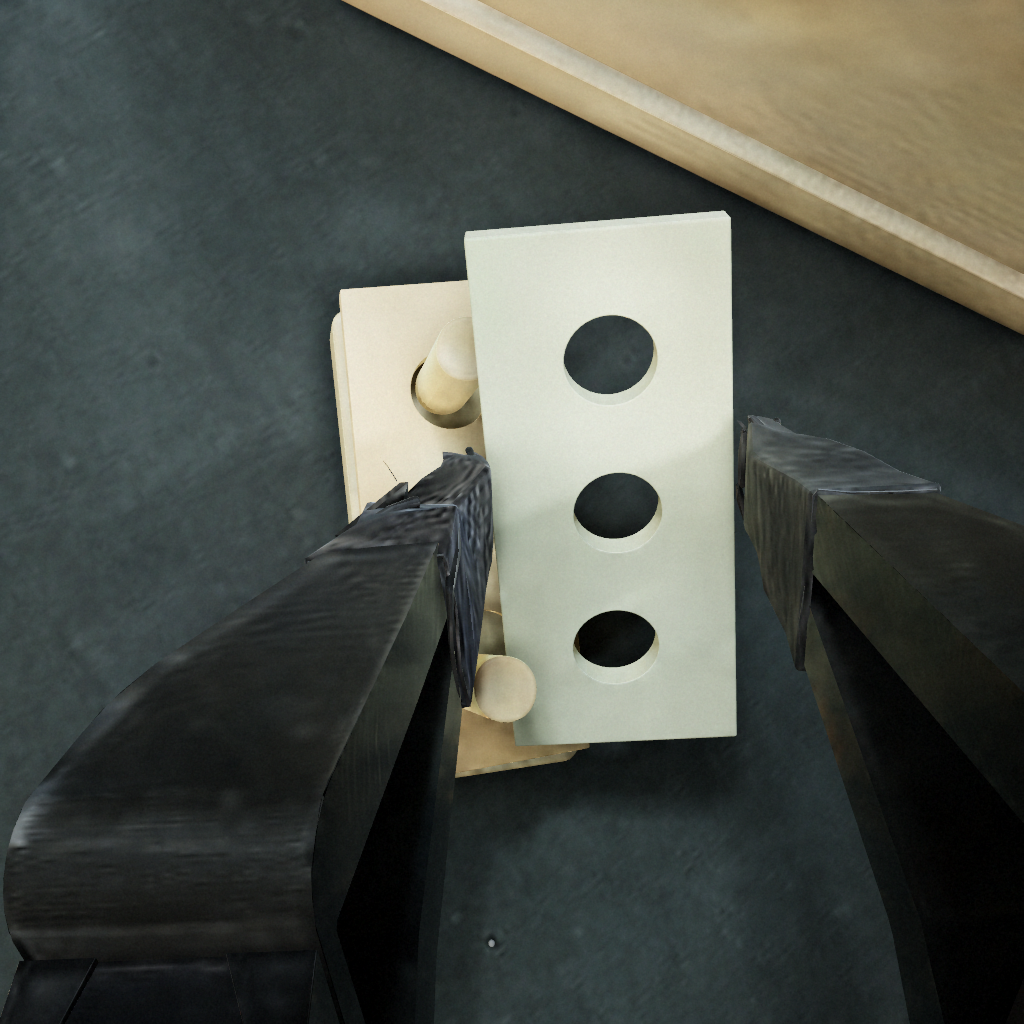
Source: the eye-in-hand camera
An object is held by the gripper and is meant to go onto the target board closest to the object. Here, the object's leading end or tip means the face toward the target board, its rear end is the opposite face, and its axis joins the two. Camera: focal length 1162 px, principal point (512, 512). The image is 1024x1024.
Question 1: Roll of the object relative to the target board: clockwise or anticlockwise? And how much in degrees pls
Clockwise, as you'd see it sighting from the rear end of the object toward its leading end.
2 degrees anticlockwise
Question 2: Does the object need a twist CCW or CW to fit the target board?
It needs a 2° twist CW.
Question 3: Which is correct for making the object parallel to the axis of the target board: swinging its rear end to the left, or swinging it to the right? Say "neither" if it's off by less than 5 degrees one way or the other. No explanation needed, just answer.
right
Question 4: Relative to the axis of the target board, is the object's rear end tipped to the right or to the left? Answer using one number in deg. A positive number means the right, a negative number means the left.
-9
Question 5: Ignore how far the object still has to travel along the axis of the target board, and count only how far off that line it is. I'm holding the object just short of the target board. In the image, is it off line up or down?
up
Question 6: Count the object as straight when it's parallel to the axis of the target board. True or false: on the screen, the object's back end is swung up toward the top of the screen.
False
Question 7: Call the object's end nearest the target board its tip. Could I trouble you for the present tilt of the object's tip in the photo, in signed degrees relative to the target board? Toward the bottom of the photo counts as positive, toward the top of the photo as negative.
-30°
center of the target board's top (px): (466, 523)
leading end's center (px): (611, 499)
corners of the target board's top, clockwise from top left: (337, 285), (542, 274), (594, 757), (385, 785)
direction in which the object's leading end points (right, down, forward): [0.00, -0.43, 0.90]
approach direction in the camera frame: [-0.19, 0.07, 0.98]
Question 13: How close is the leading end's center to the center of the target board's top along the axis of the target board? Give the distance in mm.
Unclear when looking along the axis: roughly 19 to 36 mm. A look from the side would help.
